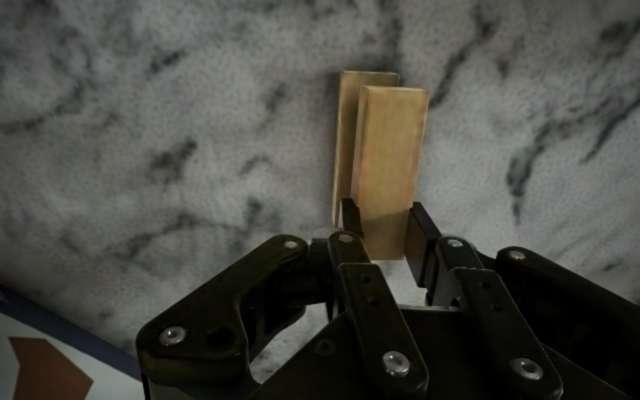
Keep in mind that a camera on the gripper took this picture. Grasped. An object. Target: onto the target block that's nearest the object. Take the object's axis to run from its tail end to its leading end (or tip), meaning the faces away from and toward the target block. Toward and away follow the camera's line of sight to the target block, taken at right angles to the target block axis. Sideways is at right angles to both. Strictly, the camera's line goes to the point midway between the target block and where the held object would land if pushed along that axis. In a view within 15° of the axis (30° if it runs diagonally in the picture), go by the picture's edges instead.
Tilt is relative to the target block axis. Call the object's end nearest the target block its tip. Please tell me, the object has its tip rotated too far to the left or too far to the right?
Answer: Too far to the left.
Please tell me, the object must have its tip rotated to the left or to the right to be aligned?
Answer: To the right.
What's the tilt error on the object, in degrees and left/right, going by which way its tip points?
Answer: 3° left
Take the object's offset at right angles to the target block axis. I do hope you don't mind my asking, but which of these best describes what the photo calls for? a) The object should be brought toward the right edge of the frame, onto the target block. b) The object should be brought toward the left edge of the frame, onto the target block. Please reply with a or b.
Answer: b
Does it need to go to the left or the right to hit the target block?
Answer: left
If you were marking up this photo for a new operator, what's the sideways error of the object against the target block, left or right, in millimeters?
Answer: Right, 2.2 mm
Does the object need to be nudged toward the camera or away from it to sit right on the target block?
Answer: Toward it
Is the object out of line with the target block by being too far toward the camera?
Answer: No
